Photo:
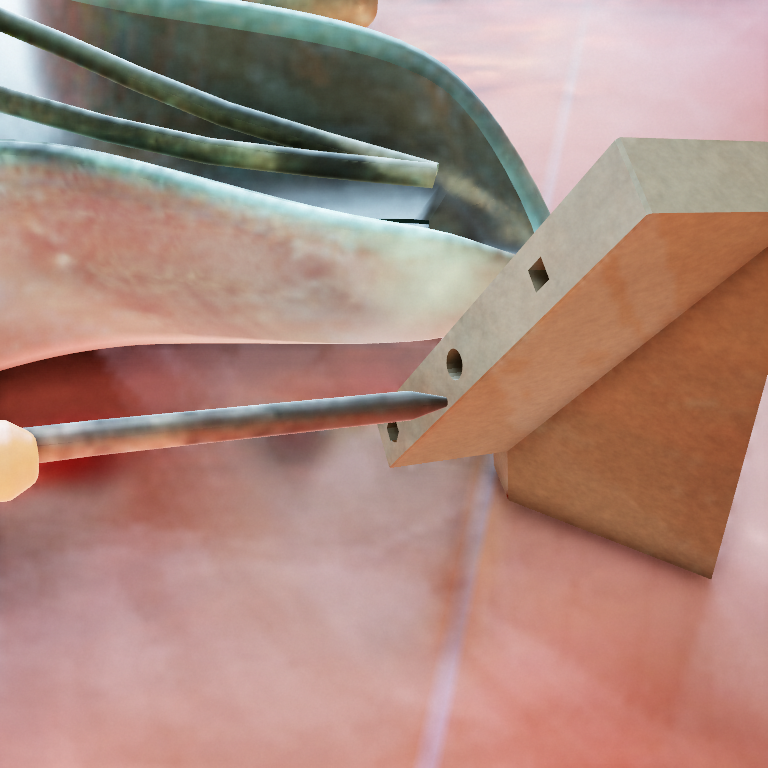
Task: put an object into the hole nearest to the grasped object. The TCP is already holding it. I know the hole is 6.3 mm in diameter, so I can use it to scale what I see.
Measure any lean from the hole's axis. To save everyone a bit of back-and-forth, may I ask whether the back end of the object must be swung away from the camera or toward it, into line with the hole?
Away
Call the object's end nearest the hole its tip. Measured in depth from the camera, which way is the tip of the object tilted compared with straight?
Away from the camera
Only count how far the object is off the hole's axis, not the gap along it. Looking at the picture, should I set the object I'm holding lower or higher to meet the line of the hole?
higher
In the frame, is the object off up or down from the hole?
down
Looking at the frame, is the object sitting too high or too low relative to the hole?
Too low
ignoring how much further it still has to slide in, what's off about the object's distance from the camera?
it's too close
